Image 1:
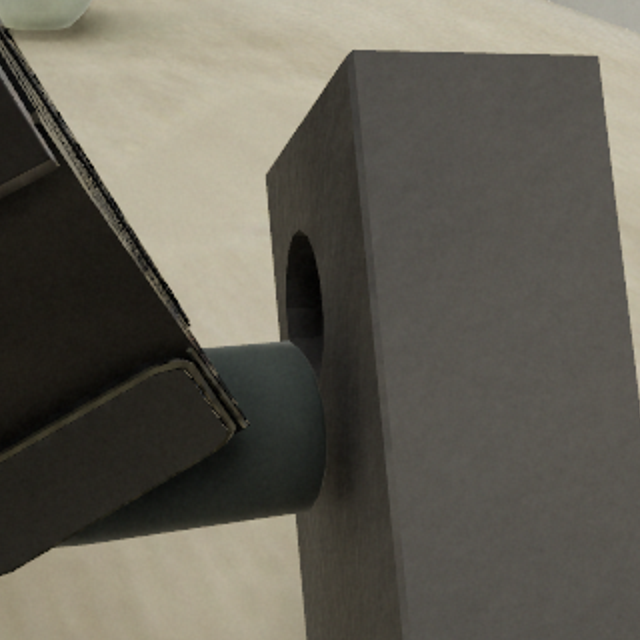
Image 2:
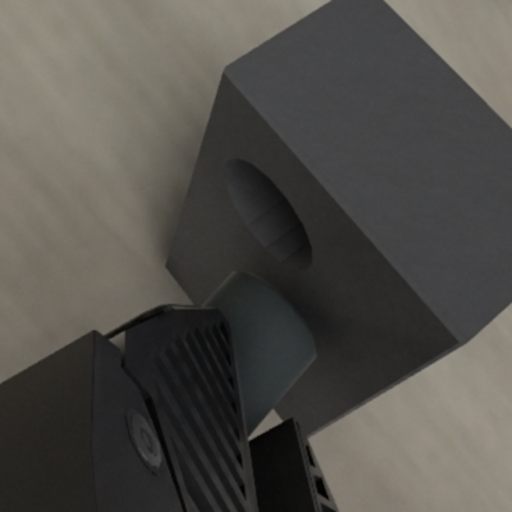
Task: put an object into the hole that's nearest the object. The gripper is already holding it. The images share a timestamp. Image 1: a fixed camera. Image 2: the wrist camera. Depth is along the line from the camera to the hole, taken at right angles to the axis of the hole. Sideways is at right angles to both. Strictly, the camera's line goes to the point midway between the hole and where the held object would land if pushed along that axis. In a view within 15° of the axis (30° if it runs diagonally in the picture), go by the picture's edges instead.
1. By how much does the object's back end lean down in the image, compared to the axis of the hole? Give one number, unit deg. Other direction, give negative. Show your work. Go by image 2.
Leading end at (276, 312)
10 mm back along its center line: (231, 356)
If it were straight, that would be at (227, 350)
The difference has a component of 7.7 px down in the image
At about 6.81 px/mm, that's 7.7 / 6.81 = 1.1 mm
Its back end leans asin(1.1 / 10) = 6° that way, so its leading end points up in the image
Final answer: 6
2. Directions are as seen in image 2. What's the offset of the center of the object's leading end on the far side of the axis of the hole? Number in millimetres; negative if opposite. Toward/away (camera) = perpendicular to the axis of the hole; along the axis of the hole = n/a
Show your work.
Image 2: leading end at (276, 312), hole at (266, 214)
Image 1: leading end at (302, 425), hole at (303, 312)
Let g be the gap along the axis, d the offset away from image 2's camera, and s the offset downward in image 2
s ≈ 12.4 mm
In image 2 it looks 7.8 mm out along the axis: 0.93 g + 0.37 d - 0.02 s = 7.8
In image 1 it looks 12.1 mm across the axis (down is positive): 1.0 d - 0.02 s = 12.1
Solving: g = 3.7 mm, d = 12.3 mm
Final answer: 12.3
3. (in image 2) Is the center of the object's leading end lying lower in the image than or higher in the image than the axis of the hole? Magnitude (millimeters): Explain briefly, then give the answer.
Leading end at (276, 312), hole at (266, 214)
Gap along the axis ≈ 3.6 mm
Pushed straight in, it lands at (293, 298)
Its miss has a component of 82.8 px down in the image
Scale that way ≈ 6.67 px/mm
Offset = 82.8 / 6.67 = 12.4 mm
Final answer: Lower, 12.4 mm
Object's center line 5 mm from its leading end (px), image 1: (256, 431)
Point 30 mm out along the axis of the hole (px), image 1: (31, 327)
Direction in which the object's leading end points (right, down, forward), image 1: [0.89, -0.08, 0.46]
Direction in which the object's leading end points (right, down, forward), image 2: [0.72, -0.58, 0.39]
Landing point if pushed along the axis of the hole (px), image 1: (335, 422)
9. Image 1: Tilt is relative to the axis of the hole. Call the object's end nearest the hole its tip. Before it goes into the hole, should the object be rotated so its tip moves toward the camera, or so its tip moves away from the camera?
It should be rotated so its tip moves toward the camera.
